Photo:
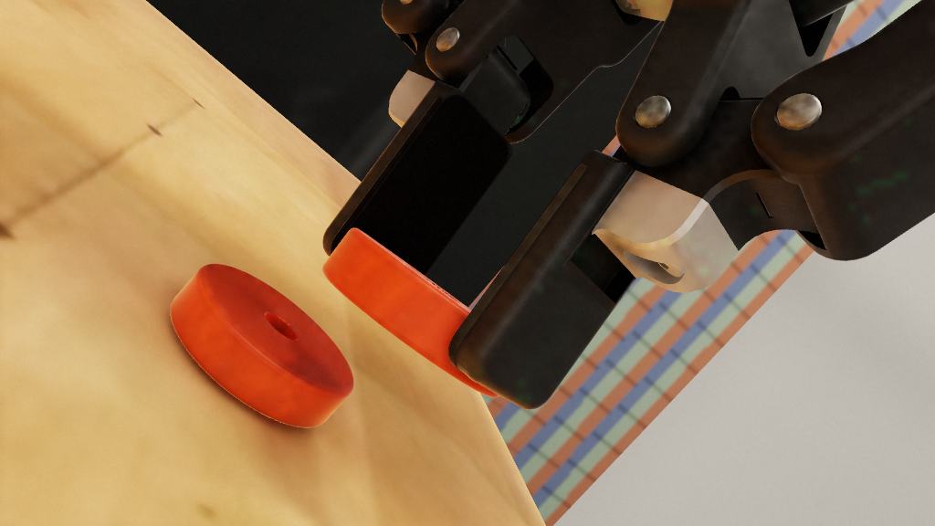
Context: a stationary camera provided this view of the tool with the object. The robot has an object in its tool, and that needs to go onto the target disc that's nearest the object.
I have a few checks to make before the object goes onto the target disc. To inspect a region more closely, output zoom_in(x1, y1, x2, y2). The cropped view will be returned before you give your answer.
zoom_in(170, 36, 660, 526)
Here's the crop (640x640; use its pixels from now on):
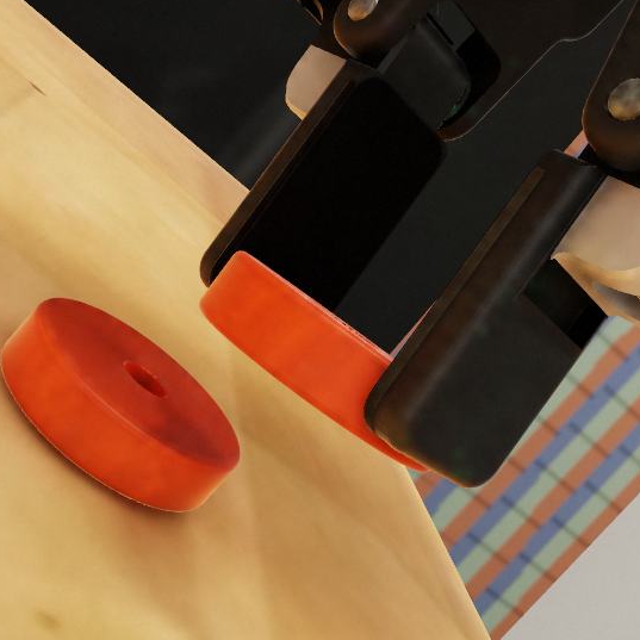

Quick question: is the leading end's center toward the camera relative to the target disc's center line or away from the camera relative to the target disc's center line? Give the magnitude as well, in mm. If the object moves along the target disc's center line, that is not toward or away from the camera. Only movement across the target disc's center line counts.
toward, 16.6 mm

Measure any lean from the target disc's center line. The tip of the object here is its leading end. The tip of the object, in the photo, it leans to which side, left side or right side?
right

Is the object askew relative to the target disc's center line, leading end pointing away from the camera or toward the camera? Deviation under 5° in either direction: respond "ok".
toward

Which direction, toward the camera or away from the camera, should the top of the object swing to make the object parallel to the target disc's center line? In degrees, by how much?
toward, 7°
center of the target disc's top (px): (146, 378)
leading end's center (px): (312, 389)
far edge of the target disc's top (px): (175, 357)
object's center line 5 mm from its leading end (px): (335, 358)
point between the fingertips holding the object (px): (323, 383)
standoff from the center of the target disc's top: 18.7 mm
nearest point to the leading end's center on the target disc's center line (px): (229, 284)
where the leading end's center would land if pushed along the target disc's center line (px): (218, 493)
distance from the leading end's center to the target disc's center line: 24.5 mm
